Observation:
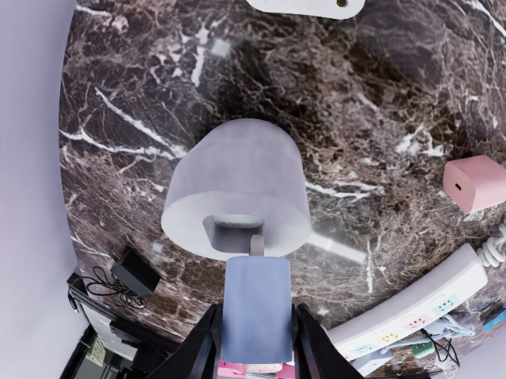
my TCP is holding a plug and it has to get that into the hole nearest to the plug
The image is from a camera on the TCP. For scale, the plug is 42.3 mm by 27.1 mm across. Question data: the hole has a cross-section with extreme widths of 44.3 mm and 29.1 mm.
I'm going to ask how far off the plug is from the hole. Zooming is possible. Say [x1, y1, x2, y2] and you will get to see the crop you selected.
[120, 119, 380, 379]
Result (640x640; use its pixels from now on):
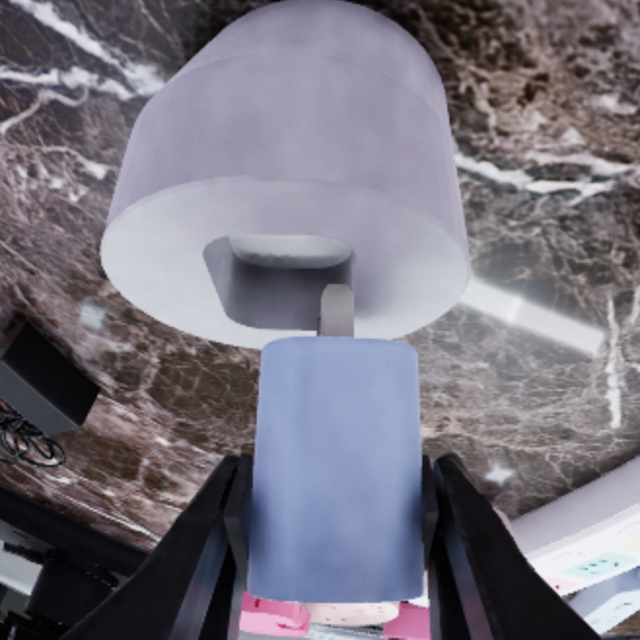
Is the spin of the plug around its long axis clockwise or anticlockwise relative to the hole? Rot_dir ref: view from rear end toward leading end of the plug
clockwise
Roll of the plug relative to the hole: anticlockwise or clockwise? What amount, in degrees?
clockwise, 5°
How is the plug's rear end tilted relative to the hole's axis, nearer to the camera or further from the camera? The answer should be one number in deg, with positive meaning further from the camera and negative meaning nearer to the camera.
1
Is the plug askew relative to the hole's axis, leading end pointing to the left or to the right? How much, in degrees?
right, 1°
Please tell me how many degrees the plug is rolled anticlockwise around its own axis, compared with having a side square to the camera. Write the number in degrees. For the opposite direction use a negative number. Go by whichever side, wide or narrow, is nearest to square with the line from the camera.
-5
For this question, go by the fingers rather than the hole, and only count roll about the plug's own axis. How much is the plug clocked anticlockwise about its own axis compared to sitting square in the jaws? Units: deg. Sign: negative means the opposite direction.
-5
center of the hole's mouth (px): [284, 290]
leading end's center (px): [334, 298]
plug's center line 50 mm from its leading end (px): [329, 547]
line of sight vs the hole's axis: 64°
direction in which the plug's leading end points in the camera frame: [0.02, -0.80, 0.59]
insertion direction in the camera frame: [0.01, -0.79, 0.61]
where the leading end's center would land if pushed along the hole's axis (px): [334, 291]
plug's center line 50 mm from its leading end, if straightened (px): [332, 547]
